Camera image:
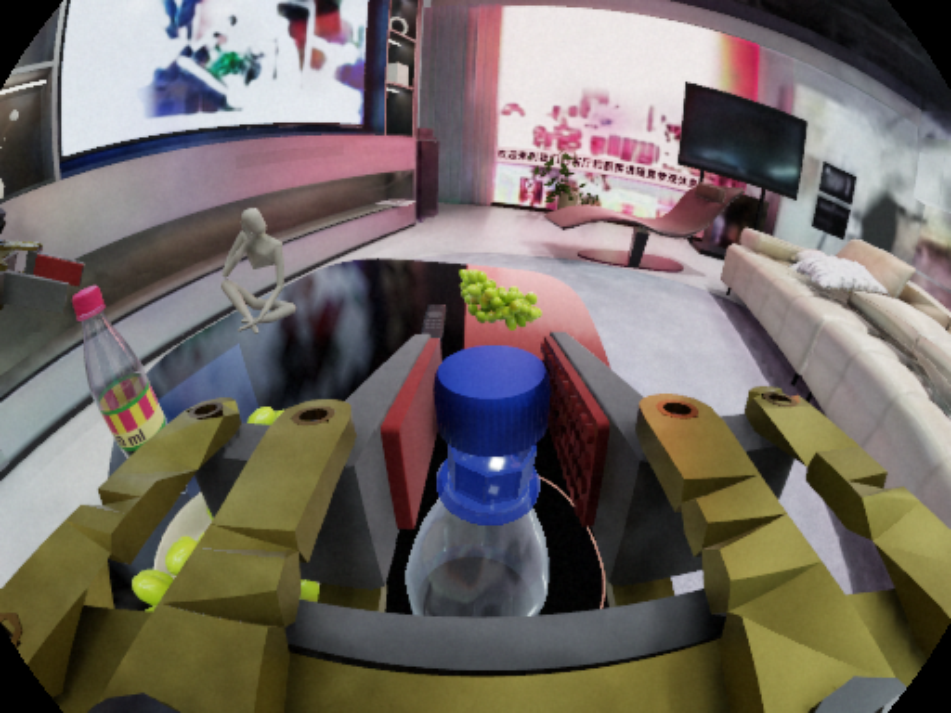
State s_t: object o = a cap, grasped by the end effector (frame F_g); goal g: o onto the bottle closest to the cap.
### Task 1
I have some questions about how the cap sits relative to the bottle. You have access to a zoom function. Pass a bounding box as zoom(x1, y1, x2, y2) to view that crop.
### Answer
zoom(400, 340, 590, 530)
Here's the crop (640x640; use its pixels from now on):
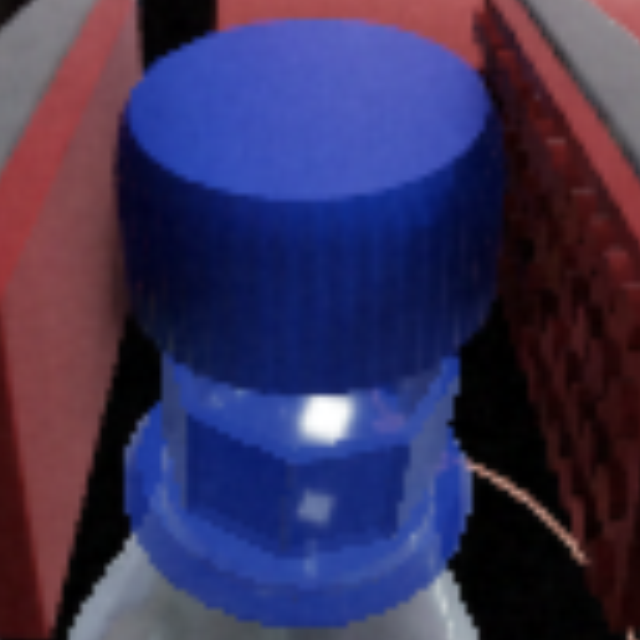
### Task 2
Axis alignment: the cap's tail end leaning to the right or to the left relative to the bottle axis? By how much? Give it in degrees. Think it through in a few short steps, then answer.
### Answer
Bottom at (311, 270)
10 mm back along its center line: (309, 166)
If it were straight, that would be at (320, 170)
The difference has a component of 11.6 px to the left
At about 12.96 px/mm, that's 11.6 / 12.96 = 0.9 mm
Its tail end leans asin(0.9 / 10) = 5° that way, so its bottom points to the right
Answer: Left, 5°
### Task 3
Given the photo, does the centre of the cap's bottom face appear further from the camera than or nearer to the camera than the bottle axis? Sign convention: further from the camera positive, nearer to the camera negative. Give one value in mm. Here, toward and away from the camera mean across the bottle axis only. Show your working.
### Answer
Bottom at (311, 270), bottle at (311, 350)
Gap along the axis ≈ 6.2 mm
Pushed straight on, it lands at (306, 326)
Its miss has a component of 23.5 px further from the camera
Scale that way ≈ 8.23 px/mm
Offset = 23.5 / 8.23 = 2.9 mm
Answer: 2.9
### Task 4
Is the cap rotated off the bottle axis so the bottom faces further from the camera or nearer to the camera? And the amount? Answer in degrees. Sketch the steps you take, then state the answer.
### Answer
Bottom at (311, 270)
10 mm back along its center line: (309, 166)
If it were straight, that would be at (320, 170)
The difference has a component of 4.0 px further from the camera
At about 7.64 px/mm, that's 4.0 / 7.64 = 0.5 mm
Its tail end leans asin(0.5 / 10) = 3° that way, so its bottom points nearer to the camera
Answer: Nearer, 3°
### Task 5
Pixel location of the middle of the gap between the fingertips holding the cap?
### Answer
(307, 114)
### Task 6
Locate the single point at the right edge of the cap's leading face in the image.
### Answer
(497, 272)
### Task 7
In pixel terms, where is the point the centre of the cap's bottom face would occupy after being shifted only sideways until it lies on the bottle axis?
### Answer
(316, 294)
